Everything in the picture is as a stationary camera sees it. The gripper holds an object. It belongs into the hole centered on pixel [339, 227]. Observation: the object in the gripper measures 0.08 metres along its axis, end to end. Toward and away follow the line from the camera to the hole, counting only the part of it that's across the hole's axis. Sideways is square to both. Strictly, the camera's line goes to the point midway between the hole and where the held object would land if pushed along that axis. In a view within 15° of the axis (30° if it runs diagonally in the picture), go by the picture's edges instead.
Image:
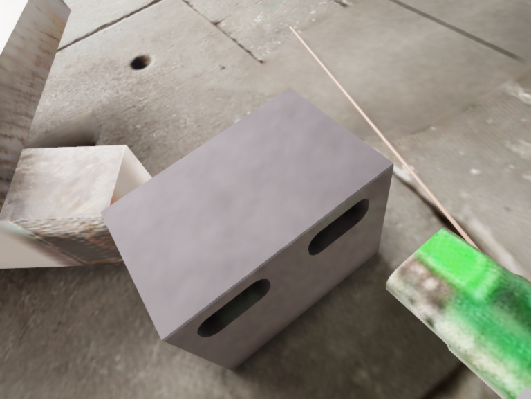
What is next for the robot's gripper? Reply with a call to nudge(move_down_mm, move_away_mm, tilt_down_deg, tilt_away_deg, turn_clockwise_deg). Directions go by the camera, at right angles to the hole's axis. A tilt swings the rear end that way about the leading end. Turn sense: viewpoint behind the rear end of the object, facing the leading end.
nudge(8.5, 13.4, 3, 4, 0)
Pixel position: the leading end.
(416, 258)
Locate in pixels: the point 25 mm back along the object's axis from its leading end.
(517, 337)
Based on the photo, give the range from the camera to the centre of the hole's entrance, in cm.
11.5 cm
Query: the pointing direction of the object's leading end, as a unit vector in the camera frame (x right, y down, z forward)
[-0.57, -0.55, 0.61]
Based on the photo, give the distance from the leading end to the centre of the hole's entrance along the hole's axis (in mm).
25.5 mm
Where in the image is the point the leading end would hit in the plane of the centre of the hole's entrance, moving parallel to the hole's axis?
(346, 196)
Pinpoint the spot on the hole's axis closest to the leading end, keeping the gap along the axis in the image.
(399, 286)
